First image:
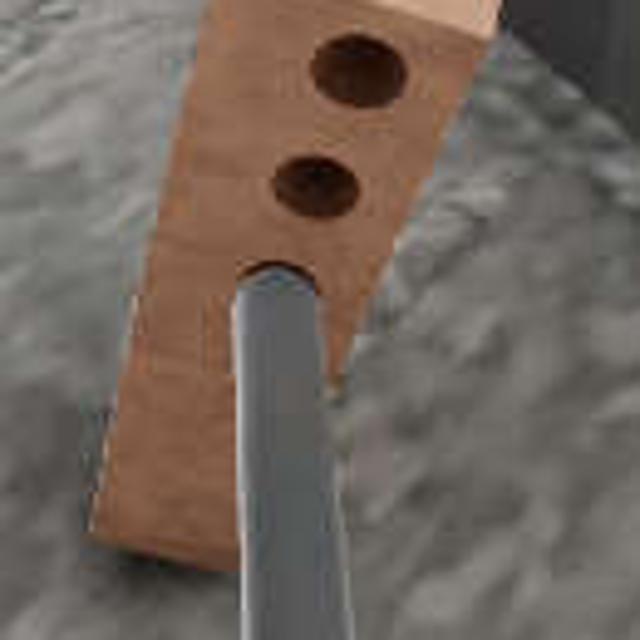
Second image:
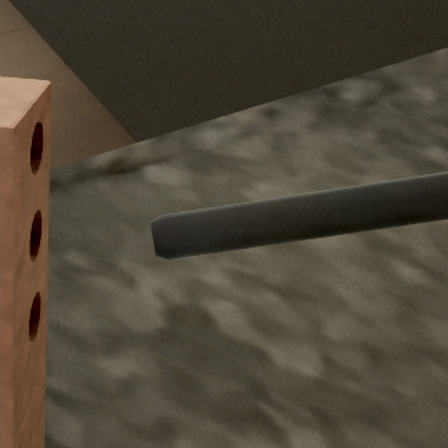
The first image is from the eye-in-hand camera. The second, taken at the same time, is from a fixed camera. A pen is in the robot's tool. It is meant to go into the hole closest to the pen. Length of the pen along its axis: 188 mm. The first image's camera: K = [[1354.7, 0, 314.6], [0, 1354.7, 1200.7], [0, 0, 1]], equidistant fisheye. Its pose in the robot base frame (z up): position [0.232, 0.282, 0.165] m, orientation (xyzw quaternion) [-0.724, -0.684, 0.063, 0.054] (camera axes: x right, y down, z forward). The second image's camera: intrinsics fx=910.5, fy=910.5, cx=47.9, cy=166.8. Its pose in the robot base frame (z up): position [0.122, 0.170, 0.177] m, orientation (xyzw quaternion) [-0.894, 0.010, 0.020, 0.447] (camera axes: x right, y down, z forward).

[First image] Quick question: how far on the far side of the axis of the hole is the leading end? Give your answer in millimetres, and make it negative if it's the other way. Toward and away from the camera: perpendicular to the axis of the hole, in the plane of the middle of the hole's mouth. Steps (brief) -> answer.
The first image: leading end at x=275, y=293, hole at x=315, y=188
The second image: leading end at x=153, y=239, hole at x=35, y=235
Let g be the gap along the axis, d the offset away from the first image's camera, and s the offset to the right in the first image
s ≈ -0.8 mm
In the first image it looks 10.8 mm out along the axis: 0.63 g + 0.78 d = 10.8
In the second image it looks 19.2 mm out along the axis: 0.98 g + 0.1 d + 0.18 s = 19.2
Solving: g = 20.0 mm, d = -2.3 mm
So: -2.3

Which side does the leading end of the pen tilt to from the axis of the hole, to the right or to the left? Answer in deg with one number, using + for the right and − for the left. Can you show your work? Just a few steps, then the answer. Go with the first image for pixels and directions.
Leading end at x=275, y=293
30 mm back along its center line: x=289, y=503
If it were straight, that would be at x=206, y=539
The difference has a component of 69.6 px to the right
At about 12.89 px/mm, that's 69.6 / 12.89 = 5.4 mm
Its rear end leans asin(5.4 / 30) = 10° that way, so its leading end points to the left
So: -10

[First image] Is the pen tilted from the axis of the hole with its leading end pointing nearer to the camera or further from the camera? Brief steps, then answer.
If it were straight, the pen would be seen about 44° from end-on
It's seen about 33° from end-on
Its rear end leans 44 - 33 = 11° nearer to the camera, so its leading end points further from the camera
So: Further

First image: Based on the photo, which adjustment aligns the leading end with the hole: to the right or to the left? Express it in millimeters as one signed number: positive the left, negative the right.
-0.8

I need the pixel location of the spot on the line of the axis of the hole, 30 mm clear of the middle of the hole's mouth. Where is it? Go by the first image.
x=258, y=385

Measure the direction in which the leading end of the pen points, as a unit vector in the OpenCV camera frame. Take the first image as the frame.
[-0.05, -0.95, 0.31]

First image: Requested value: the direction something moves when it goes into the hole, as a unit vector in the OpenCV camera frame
[0.17, -0.97, 0.16]

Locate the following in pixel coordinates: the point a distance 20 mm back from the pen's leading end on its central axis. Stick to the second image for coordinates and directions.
x=276, y=221

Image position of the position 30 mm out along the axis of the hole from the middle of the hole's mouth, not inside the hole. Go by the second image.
x=214, y=256

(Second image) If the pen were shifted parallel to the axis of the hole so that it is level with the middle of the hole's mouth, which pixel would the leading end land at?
x=34, y=225

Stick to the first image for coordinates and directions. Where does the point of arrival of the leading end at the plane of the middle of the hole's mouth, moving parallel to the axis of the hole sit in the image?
x=313, y=170

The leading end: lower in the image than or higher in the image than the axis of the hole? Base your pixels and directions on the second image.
Higher

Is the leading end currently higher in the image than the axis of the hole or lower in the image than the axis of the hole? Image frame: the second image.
Higher

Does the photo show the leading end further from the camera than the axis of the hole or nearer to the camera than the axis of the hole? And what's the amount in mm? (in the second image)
1.8 mm nearer

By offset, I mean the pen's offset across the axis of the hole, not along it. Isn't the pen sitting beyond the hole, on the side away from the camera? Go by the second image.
No
